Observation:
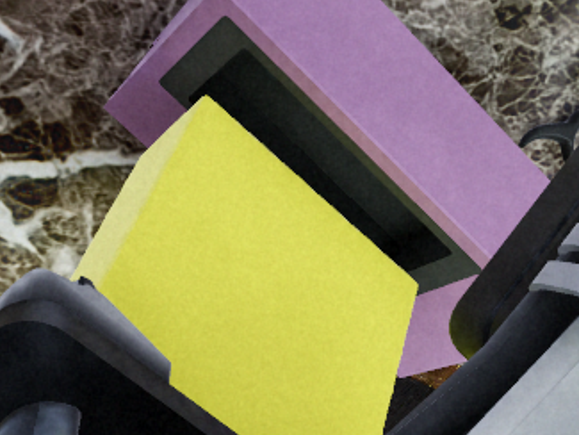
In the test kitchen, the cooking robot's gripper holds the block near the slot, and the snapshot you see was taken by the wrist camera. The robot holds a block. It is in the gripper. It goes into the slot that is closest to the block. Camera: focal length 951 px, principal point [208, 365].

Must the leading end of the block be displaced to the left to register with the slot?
no

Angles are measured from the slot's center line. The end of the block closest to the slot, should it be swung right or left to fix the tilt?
It should be swung right.

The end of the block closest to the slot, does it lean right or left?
It leans left.

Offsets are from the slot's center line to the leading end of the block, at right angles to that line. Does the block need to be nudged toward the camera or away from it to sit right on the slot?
Toward it

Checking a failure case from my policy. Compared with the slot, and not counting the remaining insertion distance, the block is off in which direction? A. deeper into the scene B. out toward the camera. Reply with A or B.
A

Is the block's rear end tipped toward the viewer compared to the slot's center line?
yes

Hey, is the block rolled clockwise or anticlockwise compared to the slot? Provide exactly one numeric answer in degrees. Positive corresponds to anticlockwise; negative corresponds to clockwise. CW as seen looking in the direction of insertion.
-1

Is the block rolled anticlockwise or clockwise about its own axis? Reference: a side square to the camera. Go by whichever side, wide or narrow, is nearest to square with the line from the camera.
clockwise
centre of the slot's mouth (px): [319, 175]
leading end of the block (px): [281, 219]
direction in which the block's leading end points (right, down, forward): [0.30, -0.73, 0.61]
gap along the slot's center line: 15 mm
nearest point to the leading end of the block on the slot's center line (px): [292, 217]
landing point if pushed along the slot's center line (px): [308, 178]
